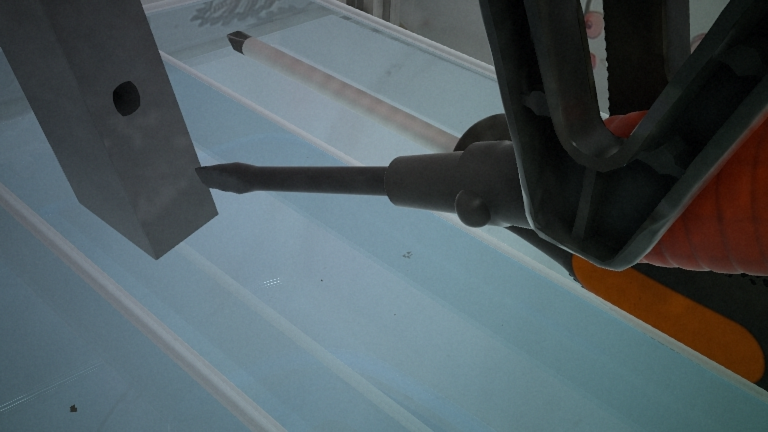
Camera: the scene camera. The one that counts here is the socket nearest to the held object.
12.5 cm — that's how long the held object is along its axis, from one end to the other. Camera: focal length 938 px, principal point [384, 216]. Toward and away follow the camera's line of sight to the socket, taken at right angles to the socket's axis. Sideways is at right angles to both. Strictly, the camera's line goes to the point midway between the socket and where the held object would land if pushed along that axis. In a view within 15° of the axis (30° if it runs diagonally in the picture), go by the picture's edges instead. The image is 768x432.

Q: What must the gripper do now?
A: Tilt the held object's back end 18° down in the image and 12° away from the camera, pivoting on its leading end. Move the held object 5.2 mm up in the image and 7.7 mm towards the camera. Then slide it straight in.

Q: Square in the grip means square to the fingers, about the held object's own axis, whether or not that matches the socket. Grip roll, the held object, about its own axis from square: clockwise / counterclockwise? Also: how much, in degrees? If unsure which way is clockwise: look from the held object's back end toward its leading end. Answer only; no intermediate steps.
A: 19° counterclockwise

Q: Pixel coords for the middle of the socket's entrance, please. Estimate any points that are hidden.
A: [126, 98]

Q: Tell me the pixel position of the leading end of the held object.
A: [200, 177]

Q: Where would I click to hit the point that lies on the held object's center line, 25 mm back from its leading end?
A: [292, 179]

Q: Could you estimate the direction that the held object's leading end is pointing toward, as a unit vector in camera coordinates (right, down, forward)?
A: [-0.74, -0.04, 0.67]

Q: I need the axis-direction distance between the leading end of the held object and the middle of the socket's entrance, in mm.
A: 19.7

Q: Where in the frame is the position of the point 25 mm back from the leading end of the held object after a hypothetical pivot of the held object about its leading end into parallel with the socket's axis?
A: [290, 234]

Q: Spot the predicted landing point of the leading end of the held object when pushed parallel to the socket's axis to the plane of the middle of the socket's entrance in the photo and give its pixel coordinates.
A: [139, 138]

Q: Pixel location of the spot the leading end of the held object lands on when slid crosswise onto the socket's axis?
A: [189, 136]
